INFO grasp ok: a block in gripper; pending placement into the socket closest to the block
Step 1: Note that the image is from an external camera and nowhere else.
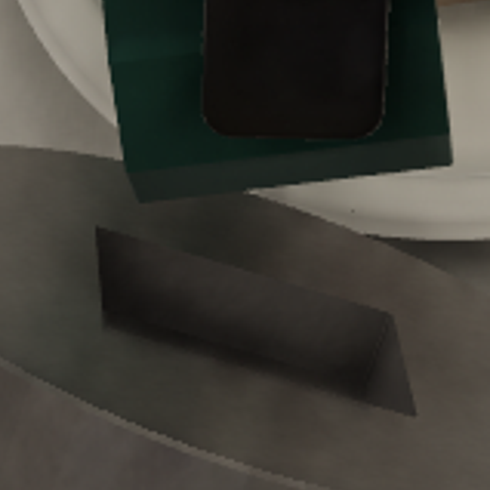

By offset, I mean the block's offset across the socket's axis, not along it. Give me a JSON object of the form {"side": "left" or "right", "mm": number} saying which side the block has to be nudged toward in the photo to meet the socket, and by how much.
{"side": "right", "mm": 2.2}

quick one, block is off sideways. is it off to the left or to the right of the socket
to the left

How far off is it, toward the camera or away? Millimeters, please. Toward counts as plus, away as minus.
-2.9 mm

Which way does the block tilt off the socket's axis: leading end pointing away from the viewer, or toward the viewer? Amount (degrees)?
17 degrees away

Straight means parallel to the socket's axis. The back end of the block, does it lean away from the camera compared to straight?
No

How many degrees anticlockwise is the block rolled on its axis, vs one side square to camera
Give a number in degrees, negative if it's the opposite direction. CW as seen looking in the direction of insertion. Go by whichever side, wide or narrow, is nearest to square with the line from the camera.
-2

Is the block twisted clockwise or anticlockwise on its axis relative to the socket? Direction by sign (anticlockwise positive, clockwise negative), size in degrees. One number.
-1

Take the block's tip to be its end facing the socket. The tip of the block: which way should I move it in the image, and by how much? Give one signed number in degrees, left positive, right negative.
23°

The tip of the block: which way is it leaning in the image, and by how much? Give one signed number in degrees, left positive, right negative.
-23°
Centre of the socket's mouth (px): (252, 319)
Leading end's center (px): (293, 153)
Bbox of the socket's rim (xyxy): [94, 225, 418, 418]
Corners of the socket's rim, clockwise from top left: (94, 225), (392, 313), (418, 418), (103, 326)
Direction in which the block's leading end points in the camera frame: [0.17, 0.82, 0.55]
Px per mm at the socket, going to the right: 7.7
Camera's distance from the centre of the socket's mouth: 63.7 cm
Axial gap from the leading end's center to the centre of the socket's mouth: 22.0 mm
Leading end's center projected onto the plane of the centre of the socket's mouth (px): (238, 307)
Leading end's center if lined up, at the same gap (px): (307, 165)
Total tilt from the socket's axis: 29 degrees
